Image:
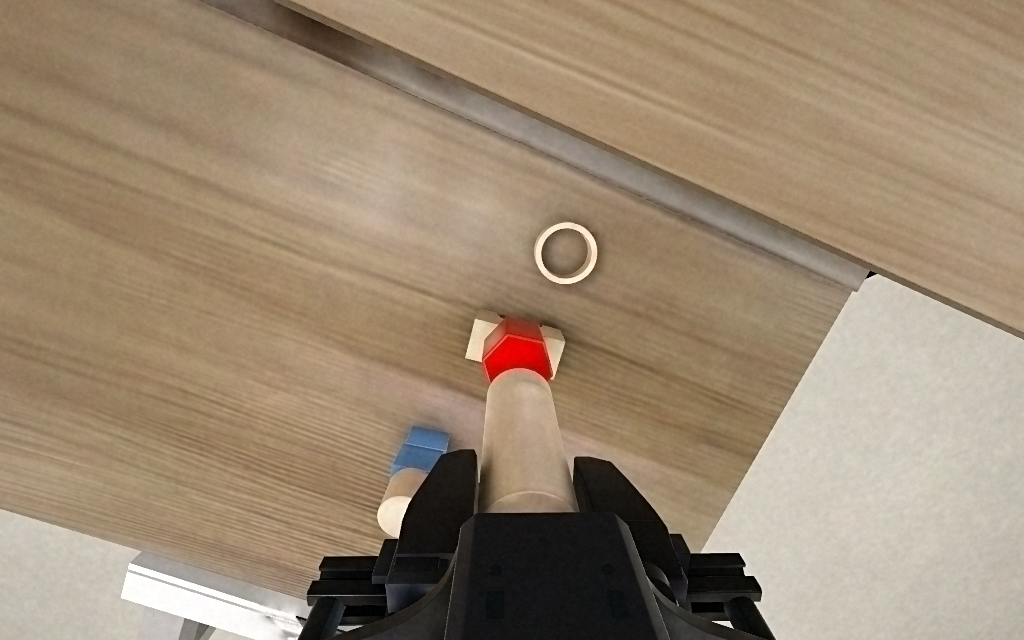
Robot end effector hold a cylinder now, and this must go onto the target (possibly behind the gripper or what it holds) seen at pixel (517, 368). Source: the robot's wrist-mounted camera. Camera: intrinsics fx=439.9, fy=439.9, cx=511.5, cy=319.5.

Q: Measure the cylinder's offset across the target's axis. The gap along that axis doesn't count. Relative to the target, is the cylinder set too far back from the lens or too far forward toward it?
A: Too far forward toward the lens, 4.3 mm.

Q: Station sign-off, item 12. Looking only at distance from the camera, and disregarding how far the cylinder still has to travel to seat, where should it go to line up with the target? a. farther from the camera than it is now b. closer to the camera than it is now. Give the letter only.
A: a

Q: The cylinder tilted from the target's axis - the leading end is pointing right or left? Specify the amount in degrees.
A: 0°

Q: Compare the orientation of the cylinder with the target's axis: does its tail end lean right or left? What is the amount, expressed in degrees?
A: 0°

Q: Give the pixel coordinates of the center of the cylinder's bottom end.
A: (519, 396)

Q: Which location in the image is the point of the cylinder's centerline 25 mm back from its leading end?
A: (521, 423)

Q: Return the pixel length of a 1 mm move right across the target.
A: 1.8

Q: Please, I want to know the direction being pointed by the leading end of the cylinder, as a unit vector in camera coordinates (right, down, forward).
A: [-0.02, -0.26, 0.96]

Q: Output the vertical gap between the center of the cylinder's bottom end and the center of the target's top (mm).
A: 47.5 mm

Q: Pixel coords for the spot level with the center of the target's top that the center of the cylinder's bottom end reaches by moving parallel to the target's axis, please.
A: (516, 361)

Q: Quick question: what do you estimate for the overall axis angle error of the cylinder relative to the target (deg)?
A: 1°
